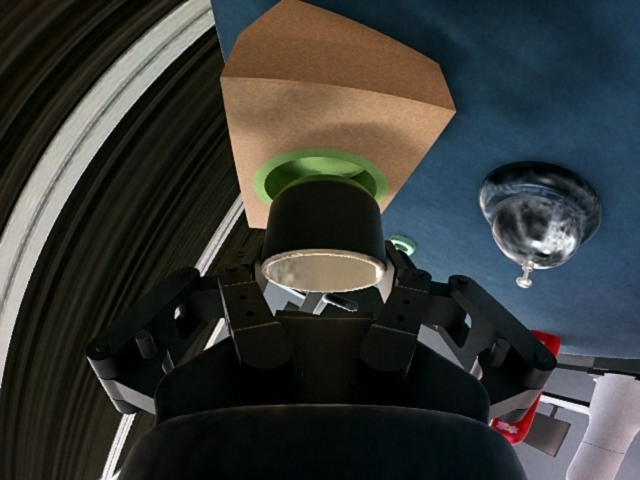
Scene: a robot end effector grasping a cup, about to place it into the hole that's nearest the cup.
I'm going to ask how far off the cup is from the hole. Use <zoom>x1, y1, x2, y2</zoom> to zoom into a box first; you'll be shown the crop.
<zoom>200, 80, 420, 300</zoom>
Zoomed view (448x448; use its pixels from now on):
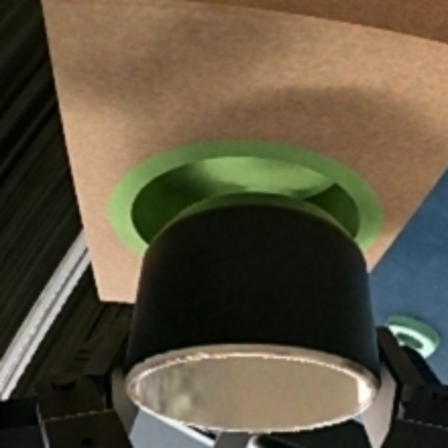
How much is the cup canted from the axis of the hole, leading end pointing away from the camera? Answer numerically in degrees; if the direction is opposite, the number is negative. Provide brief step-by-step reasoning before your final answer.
Leading end at (254, 246)
30 mm back along its center line: (252, 353)
If it were straight, that would be at (251, 357)
The difference has a component of 3.1 px toward the camera
At about 1.26 px/mm, that's 3.1 / 1.26 = 2.5 mm
Its rear end leans asin(2.5 / 30) = 5° that way, so its leading end points away from the camera
=> 5
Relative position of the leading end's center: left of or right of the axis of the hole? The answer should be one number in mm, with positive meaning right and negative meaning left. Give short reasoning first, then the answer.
Leading end at (254, 246), hole at (245, 225)
Gap along the axis ≈ 6.6 mm
Pushed straight in, it lands at (255, 224)
Its miss has a component of 10.2 px right
Scale that way ≈ 3.77 px/mm
Offset = 10.2 / 3.77 = 2.7 mm
=> 2.7
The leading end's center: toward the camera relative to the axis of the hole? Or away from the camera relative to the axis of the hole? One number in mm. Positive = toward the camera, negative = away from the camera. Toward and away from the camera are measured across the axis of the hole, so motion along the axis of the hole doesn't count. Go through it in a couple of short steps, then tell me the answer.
Leading end at (254, 246), hole at (245, 225)
Gap along the axis ≈ 6.6 mm
Pushed straight in, it lands at (255, 224)
Its miss has a component of 1.1 px toward the camera
Scale that way ≈ 1.88 px/mm
Offset = 1.1 / 1.88 = 0.6 mm
=> 0.6
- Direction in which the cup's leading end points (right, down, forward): [0.03, -0.90, 0.43]
